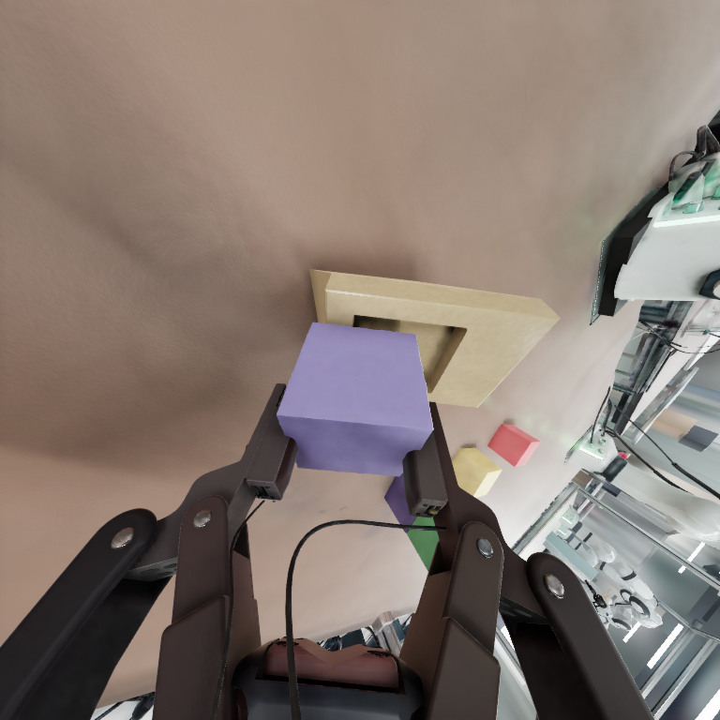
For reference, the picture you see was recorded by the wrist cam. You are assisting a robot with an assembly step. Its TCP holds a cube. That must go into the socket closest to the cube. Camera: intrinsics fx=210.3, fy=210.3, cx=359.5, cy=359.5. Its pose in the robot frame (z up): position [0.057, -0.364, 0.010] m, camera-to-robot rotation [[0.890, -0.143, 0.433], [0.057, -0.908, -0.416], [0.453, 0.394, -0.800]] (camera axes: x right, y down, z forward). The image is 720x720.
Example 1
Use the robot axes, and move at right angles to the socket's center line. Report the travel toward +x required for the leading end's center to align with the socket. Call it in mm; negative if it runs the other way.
21.2
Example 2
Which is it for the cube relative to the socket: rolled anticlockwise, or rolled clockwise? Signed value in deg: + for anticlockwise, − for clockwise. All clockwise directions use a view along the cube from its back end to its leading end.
0
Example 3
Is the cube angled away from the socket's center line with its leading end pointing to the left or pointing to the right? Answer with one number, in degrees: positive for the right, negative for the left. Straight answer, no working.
0
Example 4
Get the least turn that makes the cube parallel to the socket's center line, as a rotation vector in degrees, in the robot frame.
[0, 0, 0]
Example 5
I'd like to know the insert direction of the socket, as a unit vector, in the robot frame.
[0.47, 0.36, -0.81]
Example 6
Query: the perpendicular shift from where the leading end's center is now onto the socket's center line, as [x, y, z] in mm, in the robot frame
[21.2, 2.2, 13.4]
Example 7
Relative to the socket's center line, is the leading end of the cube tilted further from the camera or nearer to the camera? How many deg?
0°
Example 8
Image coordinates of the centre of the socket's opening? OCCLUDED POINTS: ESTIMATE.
[398, 360]
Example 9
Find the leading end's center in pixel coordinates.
[360, 361]
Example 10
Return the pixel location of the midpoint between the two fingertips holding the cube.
[356, 397]
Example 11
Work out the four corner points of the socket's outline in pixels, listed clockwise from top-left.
[353, 314], [469, 328], [431, 393], [347, 384]
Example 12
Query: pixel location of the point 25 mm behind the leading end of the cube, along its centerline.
[357, 392]
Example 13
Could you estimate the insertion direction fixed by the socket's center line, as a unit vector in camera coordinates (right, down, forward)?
[0.07, -0.71, 0.70]
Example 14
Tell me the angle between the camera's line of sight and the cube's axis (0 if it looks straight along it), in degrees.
46
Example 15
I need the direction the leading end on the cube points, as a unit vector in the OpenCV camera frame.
[0.07, -0.71, 0.70]
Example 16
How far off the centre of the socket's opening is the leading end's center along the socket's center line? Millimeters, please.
1.6 mm
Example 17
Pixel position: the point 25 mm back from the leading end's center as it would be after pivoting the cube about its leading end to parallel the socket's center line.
[357, 392]
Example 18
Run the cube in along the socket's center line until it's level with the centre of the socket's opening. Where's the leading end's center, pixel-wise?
[360, 360]
